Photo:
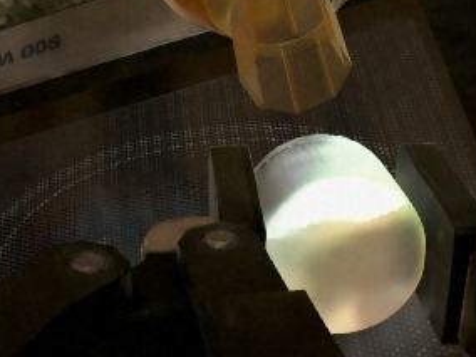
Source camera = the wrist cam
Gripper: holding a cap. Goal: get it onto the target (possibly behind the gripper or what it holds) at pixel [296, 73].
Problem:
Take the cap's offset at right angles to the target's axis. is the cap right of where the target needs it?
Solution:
no

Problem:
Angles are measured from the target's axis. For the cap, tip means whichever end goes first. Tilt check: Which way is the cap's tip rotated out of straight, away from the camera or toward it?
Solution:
The tip is rotated 27° away from the camera.

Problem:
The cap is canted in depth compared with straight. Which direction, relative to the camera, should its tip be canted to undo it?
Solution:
Toward the camera

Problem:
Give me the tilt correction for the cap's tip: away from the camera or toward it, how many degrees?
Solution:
Toward the camera, 27°
